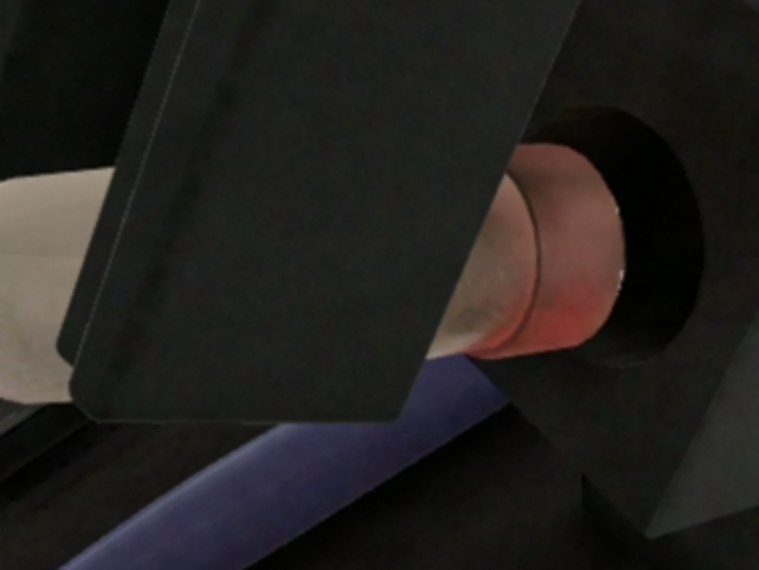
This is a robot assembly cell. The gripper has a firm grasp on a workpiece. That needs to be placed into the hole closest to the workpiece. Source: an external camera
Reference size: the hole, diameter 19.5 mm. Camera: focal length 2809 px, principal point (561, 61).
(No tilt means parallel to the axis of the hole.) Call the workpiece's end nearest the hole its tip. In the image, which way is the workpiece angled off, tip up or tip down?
Tip down

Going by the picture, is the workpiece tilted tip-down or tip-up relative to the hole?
tip-down

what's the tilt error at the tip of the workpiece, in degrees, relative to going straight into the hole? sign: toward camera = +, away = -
+6°

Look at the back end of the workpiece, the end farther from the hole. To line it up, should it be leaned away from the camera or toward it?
Toward it
